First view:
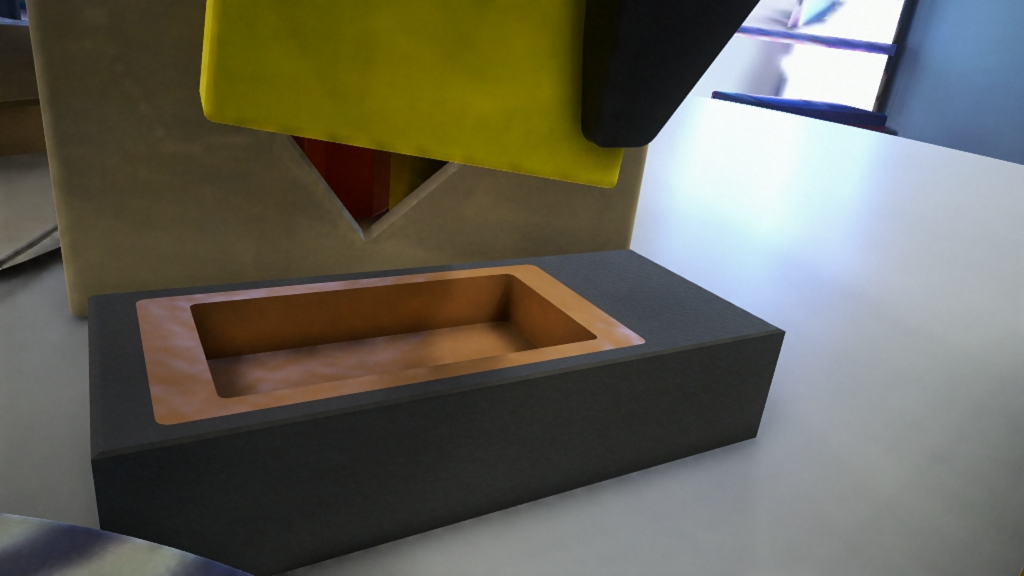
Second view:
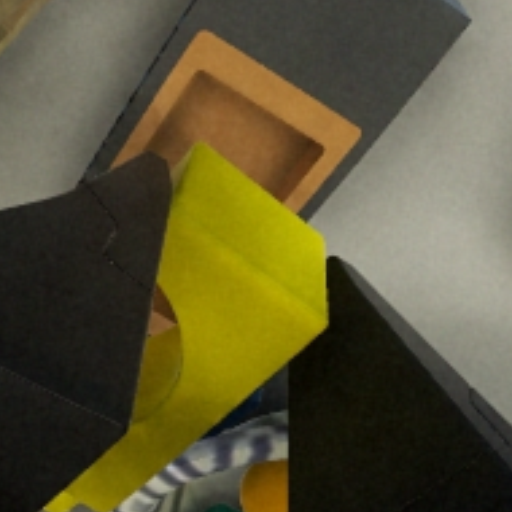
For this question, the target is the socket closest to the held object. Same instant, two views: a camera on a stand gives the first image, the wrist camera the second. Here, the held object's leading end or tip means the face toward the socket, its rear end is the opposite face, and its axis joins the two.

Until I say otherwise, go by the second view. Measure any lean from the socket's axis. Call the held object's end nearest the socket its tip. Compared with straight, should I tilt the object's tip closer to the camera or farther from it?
Closer to the camera.
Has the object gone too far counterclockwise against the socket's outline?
No
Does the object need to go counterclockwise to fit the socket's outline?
Yes
